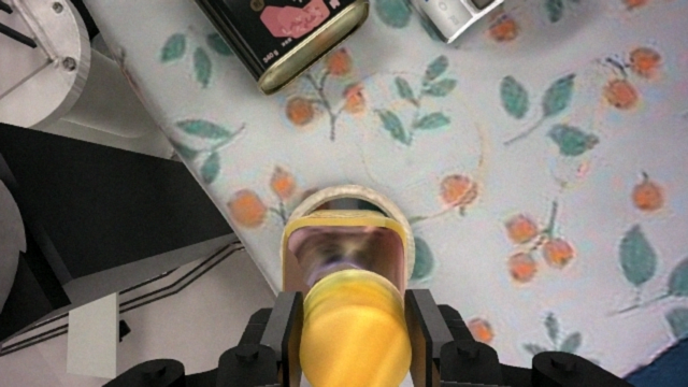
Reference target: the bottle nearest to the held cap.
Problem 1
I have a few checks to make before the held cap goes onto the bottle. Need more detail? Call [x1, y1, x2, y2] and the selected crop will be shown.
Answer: [270, 207, 450, 387]
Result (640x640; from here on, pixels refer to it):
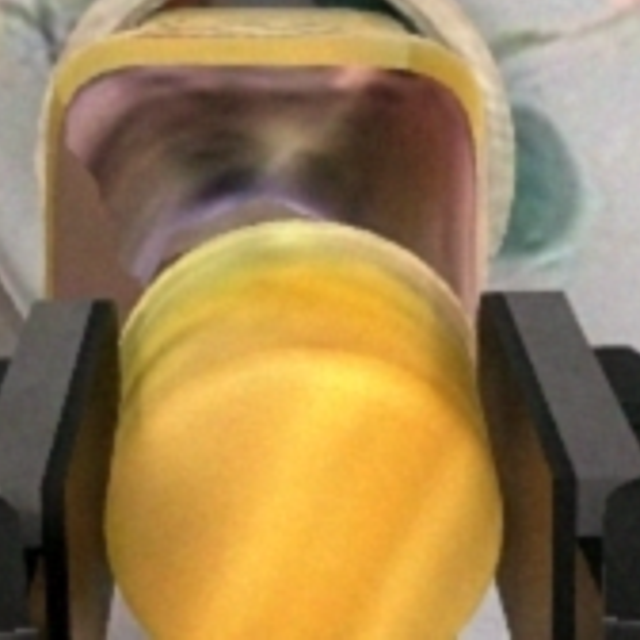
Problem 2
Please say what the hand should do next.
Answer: Swing the held cap's rear end 17 deg toward the top of the picture, pivoting on its leading end. Move the held cap 4 mm to the left. Then slide it straight on.
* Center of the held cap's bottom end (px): (298, 389)
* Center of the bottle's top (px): (259, 366)
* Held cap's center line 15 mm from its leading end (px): (302, 487)
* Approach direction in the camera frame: [0.01, 0.01, 1.00]
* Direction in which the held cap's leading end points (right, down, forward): [0.00, -0.28, 0.96]
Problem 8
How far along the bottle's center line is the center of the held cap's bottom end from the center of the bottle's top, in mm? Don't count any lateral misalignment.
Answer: Unclear when looking along the axis: roughly 0 to 16 mm. A look from the side would settle it.
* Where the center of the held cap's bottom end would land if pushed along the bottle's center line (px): (297, 366)
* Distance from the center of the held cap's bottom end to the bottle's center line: 4 mm
